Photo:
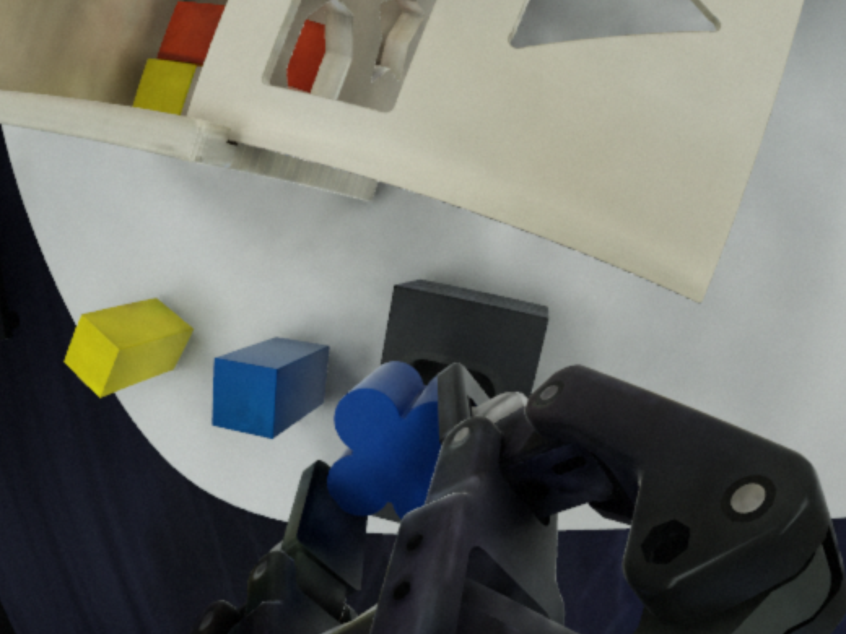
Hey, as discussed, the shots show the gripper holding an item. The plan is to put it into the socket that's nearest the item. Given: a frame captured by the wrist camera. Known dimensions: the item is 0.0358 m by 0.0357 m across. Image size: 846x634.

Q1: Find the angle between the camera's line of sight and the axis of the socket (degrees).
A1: 18°
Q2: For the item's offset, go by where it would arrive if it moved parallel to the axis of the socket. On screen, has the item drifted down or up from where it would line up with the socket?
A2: Up
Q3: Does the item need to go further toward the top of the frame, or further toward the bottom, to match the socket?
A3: Further toward the bottom
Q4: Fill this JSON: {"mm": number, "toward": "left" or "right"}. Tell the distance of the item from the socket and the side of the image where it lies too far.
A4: {"mm": 1, "toward": "left"}
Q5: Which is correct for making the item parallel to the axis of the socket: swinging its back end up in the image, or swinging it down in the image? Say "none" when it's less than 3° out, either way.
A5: none
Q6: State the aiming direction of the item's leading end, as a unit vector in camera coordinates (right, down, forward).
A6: [0.11, -0.28, 0.95]
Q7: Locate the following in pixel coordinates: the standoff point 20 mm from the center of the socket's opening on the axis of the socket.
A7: x=432, y=426
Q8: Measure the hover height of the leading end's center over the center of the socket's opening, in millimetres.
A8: 37 mm
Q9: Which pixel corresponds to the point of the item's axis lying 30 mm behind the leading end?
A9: x=402, y=450
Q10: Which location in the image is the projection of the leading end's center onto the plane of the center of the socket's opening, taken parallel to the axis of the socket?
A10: x=439, y=393
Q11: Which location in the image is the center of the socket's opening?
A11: x=442, y=411
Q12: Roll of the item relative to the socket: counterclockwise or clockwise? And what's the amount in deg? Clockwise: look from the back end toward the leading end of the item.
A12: Counterclockwise, 1°
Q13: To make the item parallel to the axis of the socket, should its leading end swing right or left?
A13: Right
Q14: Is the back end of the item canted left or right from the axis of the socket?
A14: Right
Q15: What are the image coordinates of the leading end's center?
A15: x=419, y=420
